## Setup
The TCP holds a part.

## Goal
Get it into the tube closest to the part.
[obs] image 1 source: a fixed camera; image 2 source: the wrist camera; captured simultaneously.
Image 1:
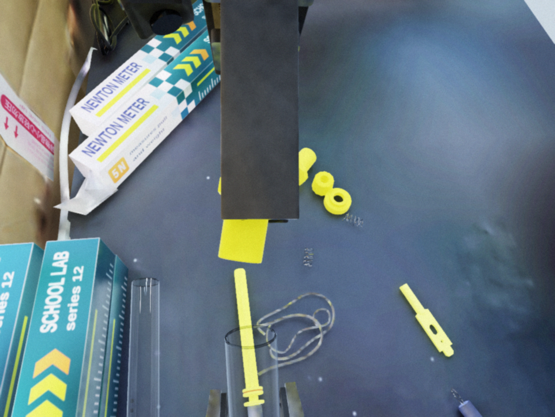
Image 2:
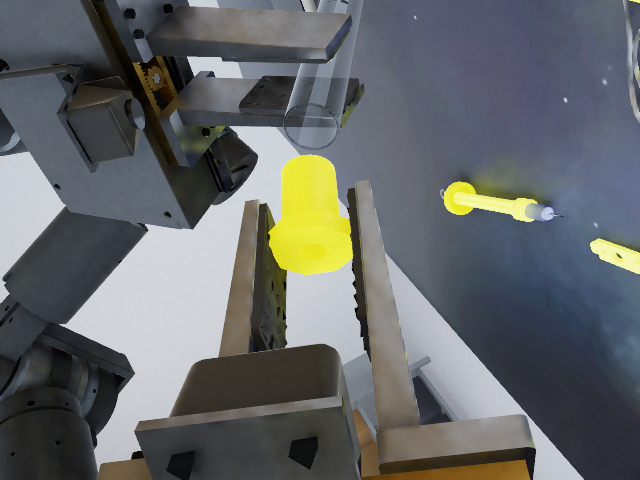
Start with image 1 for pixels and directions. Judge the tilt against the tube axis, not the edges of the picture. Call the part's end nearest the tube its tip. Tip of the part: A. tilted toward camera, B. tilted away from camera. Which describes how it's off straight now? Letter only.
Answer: A
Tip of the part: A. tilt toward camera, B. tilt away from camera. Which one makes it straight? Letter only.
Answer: B
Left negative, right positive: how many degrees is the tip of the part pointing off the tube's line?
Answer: -11.8°
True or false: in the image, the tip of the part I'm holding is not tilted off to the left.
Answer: False
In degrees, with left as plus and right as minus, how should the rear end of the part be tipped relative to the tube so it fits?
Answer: +11.8°
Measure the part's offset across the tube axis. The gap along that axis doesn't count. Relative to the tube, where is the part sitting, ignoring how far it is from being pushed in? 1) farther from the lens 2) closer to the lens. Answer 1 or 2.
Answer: 1
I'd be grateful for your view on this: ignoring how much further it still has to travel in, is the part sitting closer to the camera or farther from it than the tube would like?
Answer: farther
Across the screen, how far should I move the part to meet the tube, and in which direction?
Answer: 2.5 mm to the right
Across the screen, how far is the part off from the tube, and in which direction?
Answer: 2.5 mm to the left
